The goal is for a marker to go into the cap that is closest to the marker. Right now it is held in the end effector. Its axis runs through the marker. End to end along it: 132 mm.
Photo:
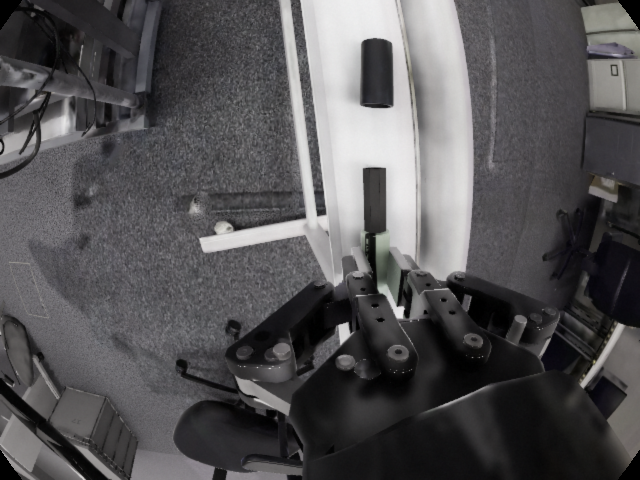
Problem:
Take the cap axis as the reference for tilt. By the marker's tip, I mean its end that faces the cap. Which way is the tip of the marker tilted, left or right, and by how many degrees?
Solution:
Left, 5 degrees
